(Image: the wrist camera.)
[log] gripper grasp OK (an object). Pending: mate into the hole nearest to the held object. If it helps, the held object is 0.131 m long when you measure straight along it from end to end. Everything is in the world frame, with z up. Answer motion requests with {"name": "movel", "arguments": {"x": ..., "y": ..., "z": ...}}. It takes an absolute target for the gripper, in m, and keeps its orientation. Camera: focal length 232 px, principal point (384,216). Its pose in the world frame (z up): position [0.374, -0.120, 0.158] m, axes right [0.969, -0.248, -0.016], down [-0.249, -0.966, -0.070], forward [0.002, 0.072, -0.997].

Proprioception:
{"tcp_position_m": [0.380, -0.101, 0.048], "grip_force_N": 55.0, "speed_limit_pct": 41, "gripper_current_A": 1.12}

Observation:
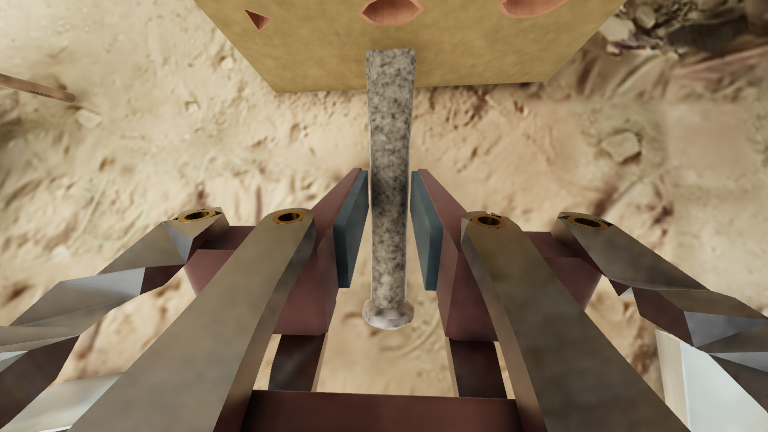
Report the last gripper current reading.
1.12 A
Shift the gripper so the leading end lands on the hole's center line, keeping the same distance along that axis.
{"name": "movel", "arguments": {"x": 0.380, "y": -0.101, "z": 0.052}}
